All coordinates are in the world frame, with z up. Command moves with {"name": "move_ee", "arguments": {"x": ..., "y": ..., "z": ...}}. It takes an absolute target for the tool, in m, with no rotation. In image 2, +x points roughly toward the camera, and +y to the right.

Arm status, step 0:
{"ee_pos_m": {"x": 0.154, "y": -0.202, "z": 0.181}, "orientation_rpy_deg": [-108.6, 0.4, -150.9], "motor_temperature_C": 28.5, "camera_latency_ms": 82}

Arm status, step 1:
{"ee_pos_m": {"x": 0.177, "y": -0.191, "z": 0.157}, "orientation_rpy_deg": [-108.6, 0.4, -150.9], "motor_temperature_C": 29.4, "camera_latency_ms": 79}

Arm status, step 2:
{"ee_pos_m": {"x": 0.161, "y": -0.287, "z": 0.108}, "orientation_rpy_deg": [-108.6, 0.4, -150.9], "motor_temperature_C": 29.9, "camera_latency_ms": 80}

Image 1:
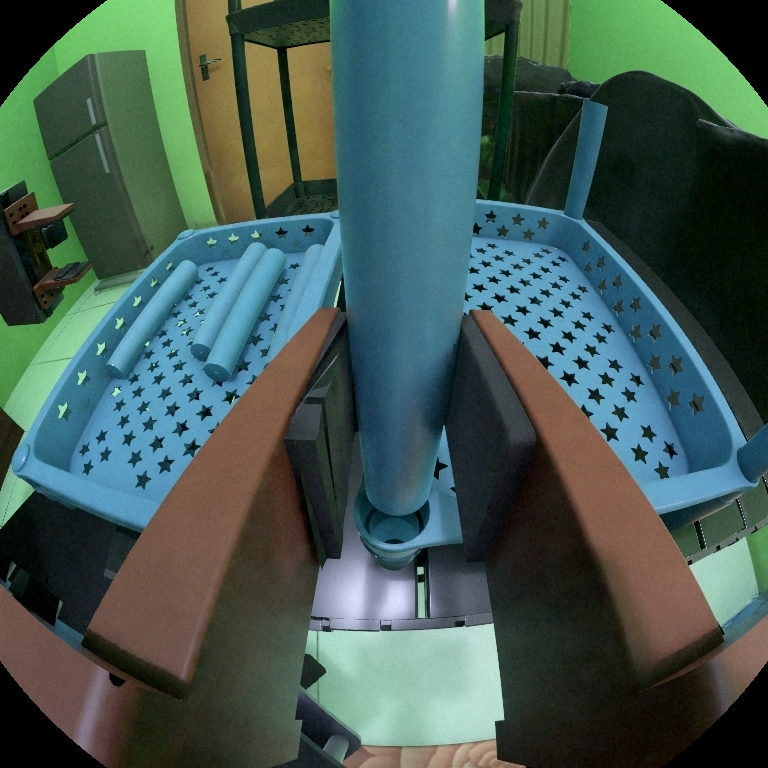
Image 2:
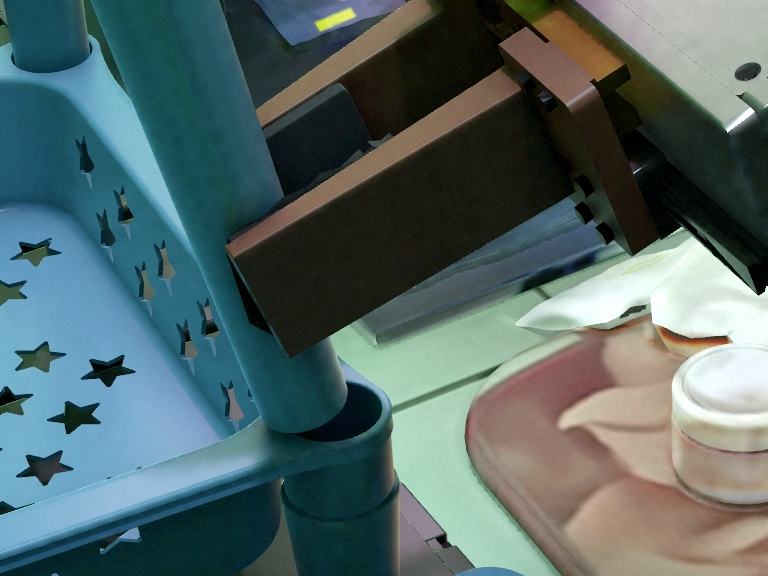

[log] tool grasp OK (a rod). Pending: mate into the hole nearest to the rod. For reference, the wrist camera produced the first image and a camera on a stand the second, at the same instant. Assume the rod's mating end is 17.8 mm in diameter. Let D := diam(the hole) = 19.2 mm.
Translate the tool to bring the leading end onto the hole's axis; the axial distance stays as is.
{"name": "move_ee", "arguments": {"x": 0.159, "y": -0.282, "z": 0.108}}
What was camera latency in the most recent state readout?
80 ms
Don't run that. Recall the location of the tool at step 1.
{"x": 0.177, "y": -0.191, "z": 0.157}
